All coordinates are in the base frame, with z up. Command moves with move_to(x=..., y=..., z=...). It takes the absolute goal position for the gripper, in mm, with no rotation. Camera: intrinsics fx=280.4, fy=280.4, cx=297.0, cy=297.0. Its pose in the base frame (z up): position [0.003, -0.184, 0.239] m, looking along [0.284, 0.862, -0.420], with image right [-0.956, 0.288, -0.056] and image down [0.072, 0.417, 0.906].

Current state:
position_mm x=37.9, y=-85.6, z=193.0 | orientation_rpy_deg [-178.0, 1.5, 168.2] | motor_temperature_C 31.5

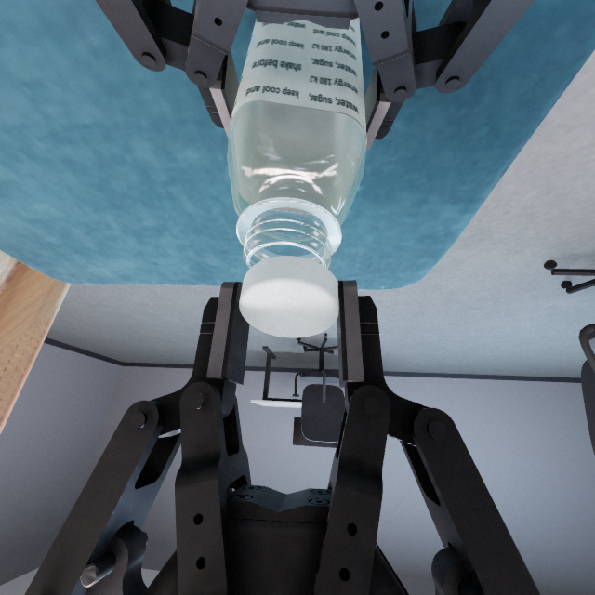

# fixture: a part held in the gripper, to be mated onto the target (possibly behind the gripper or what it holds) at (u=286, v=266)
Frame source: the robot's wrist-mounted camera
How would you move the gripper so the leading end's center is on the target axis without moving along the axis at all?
move_to(x=38.3, y=-91.9, z=193.0)

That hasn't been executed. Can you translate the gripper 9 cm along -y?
move_to(x=37.9, y=-175.6, z=193.0)
